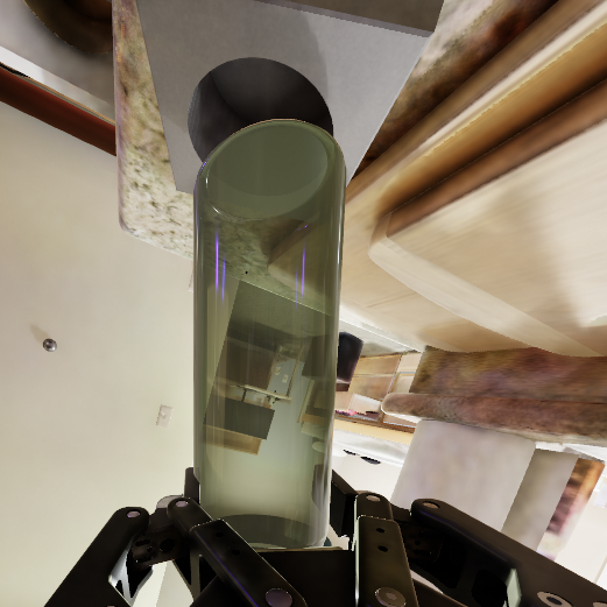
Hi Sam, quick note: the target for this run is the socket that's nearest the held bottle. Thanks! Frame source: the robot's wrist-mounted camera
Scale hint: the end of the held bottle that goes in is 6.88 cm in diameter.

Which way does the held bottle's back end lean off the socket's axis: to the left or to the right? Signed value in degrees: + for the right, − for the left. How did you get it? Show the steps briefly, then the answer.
Leading end at (266, 180)
50 mm back along its center line: (263, 292)
If it were straight, that would be at (237, 290)
The difference has a component of 25.0 px to the right
At about 2.03 px/mm, that's 25.0 / 2.03 = 12.3 mm
Its back end leans asin(12.3 / 50) = 14° that way, so its leading end points to the left
Answer: 14
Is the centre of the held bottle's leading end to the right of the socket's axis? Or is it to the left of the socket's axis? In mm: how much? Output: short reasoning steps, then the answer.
Leading end at (266, 180), socket at (257, 142)
Gap along the axis ≈ 19.2 mm
Pushed straight in, it lands at (278, 134)
Its miss has a component of 17.6 px to the right
Scale that way ≈ 2.12 px/mm
Offset = 17.6 / 2.12 = 8.3 mm
Answer: Right, 8.3 mm
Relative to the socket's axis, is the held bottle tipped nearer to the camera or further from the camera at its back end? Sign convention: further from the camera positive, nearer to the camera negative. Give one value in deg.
-3
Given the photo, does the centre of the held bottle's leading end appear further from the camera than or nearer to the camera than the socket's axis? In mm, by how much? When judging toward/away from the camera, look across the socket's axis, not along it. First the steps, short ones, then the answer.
Leading end at (266, 180), socket at (257, 142)
Gap along the axis ≈ 19.2 mm
Pushed straight in, it lands at (278, 134)
Its miss has a component of 13.7 px nearer to the camera
Scale that way ≈ 1.91 px/mm
Offset = 13.7 / 1.91 = 7.2 mm
Answer: Nearer, 7.2 mm
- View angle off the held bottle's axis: 55°
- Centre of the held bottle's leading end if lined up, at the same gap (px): (246, 186)
